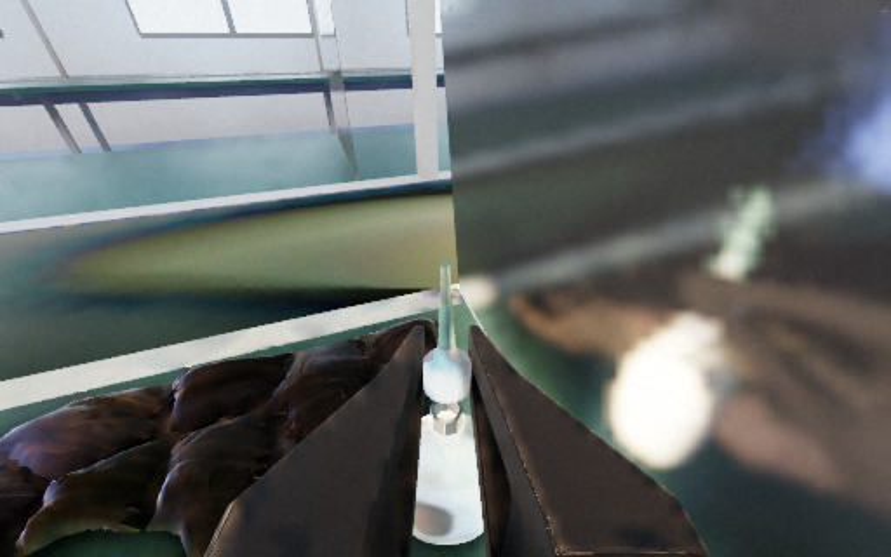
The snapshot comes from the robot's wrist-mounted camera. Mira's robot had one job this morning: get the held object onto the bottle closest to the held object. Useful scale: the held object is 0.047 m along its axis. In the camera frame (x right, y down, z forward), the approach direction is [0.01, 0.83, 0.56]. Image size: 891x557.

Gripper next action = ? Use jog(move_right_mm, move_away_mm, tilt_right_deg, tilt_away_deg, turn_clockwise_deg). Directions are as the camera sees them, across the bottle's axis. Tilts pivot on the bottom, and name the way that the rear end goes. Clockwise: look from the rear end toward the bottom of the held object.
jog(-0.2, 2.7, 0, 0, 0)
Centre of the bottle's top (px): (446, 408)
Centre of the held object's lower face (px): (447, 383)
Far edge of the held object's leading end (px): (447, 364)
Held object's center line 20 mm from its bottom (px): (446, 340)
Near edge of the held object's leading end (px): (447, 404)
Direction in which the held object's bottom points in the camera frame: [0.01, 0.83, 0.56]
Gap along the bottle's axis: 17 mm
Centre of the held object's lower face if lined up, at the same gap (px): (446, 377)
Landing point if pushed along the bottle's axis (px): (447, 415)
